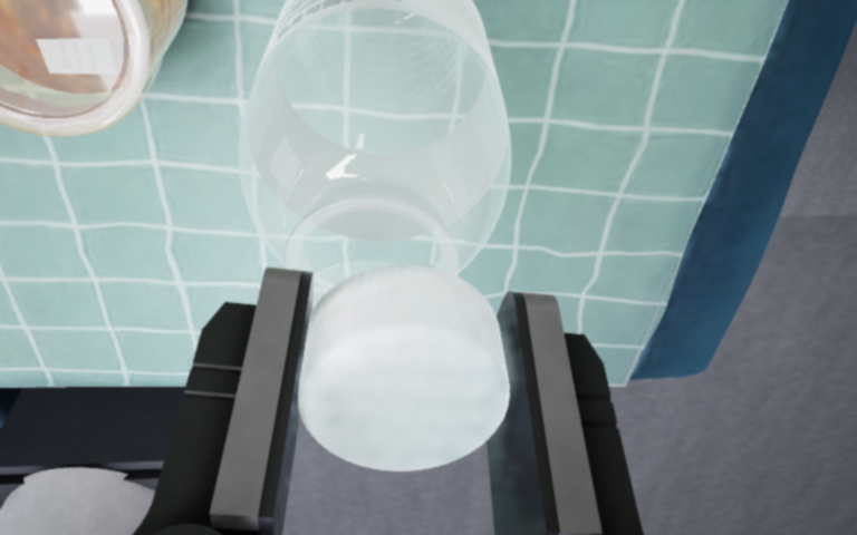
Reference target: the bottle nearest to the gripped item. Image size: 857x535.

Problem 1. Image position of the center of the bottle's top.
(369, 322)
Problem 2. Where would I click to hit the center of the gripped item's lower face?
(402, 341)
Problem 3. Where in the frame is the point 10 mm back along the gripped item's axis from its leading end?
(404, 388)
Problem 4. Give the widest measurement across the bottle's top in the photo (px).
161 px
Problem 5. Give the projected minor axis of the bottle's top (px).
114 px
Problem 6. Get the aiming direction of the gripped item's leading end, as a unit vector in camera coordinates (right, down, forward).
[-0.05, -0.59, 0.81]
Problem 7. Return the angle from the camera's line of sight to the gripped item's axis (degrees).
43°
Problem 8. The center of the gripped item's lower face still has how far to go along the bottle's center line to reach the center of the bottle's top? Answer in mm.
5.1 mm
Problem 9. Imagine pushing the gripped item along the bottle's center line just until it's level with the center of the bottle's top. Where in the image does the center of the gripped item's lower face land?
(402, 318)
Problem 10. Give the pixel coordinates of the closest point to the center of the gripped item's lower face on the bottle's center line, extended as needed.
(368, 345)
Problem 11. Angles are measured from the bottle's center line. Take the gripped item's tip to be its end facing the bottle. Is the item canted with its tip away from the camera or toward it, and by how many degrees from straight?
Tip away from the camera, 4°
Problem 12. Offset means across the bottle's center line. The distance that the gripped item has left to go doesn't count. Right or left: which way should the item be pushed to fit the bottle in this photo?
It should be pushed to the left.
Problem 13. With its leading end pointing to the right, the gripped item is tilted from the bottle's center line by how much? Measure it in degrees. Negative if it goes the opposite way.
-1
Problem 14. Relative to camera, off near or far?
Near
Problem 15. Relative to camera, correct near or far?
Far
